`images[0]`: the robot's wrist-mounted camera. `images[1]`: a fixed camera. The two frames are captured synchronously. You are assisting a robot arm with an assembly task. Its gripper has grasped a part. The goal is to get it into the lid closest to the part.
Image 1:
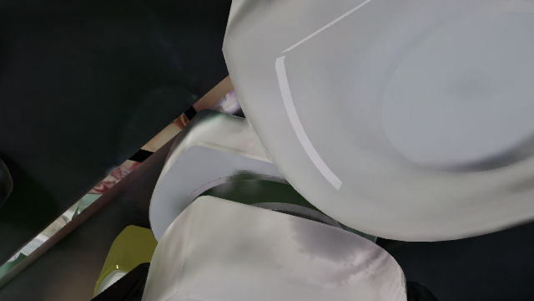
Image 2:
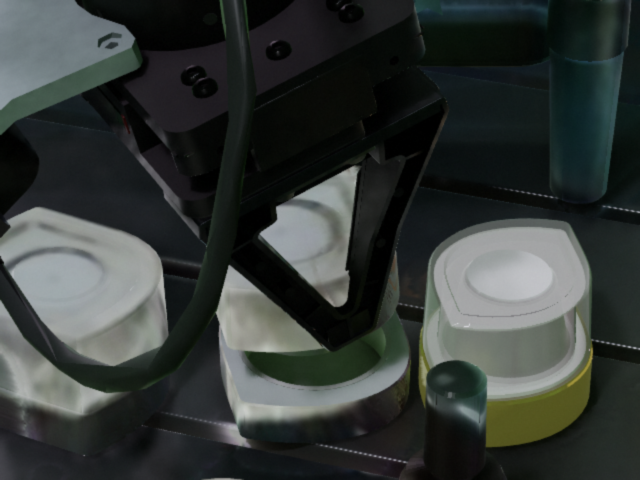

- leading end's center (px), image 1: (277, 255)
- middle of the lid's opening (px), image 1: (260, 234)
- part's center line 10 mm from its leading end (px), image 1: (274, 292)
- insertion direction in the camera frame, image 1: [0.08, -0.67, 0.73]
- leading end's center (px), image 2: (305, 313)
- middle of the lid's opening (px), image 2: (314, 340)
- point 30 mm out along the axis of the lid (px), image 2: (313, 249)
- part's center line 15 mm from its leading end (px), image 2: (302, 268)
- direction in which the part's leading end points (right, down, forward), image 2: [0.05, 0.80, 0.59]
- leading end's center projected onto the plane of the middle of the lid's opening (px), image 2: (305, 332)
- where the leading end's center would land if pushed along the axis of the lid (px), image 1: (279, 234)

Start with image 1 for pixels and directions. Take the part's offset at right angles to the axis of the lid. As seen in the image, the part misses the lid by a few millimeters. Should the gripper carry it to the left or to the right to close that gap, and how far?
To the left, 4.5 mm

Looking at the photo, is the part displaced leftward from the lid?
No

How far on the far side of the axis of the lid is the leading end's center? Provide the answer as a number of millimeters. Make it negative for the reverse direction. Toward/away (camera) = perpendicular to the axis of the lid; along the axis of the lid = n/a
-0.6

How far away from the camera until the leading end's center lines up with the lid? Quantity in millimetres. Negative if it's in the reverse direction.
+0.6

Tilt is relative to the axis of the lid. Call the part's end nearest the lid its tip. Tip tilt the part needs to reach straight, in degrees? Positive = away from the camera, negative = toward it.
-3°

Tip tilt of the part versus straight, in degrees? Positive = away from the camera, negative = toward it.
+3°
